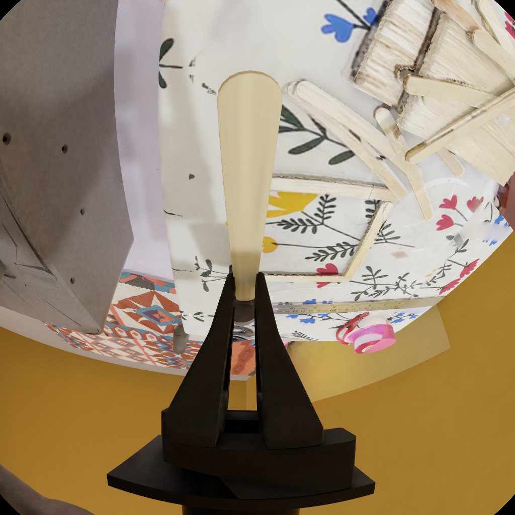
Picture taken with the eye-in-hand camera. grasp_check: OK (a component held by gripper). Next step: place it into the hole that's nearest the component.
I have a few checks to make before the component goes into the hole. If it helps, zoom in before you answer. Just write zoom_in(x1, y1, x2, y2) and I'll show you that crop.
zoom_in(200, 260, 300, 360)
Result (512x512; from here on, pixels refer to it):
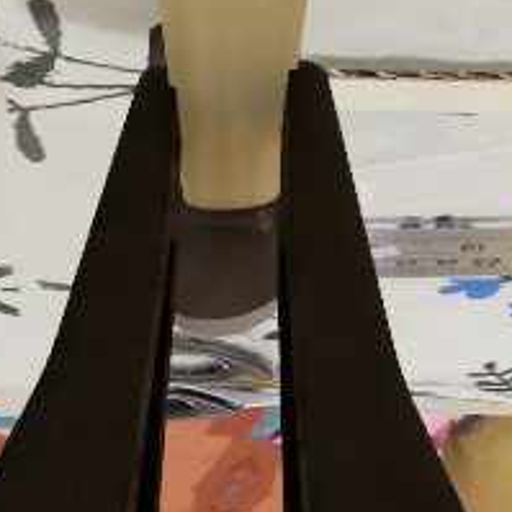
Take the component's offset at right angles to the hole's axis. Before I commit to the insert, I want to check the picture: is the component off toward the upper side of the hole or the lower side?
It's off toward the upper side in the picture.
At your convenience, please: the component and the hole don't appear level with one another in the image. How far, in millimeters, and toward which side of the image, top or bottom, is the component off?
Toward the top, 1.6 mm
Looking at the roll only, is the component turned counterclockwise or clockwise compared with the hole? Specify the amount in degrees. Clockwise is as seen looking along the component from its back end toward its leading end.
counterclockwise, 7°
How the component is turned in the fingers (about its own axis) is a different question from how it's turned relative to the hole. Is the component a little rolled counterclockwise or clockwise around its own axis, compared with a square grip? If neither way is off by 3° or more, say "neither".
counterclockwise
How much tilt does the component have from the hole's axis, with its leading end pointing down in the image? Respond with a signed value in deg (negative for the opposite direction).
7
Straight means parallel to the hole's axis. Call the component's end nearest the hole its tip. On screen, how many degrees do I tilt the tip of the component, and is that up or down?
7°, up
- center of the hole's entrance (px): [211, 216]
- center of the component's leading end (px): [231, 203]
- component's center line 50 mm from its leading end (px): [231, 56]
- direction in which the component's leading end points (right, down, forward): [-0.05, 0.43, 0.90]
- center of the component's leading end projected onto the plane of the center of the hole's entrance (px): [231, 204]
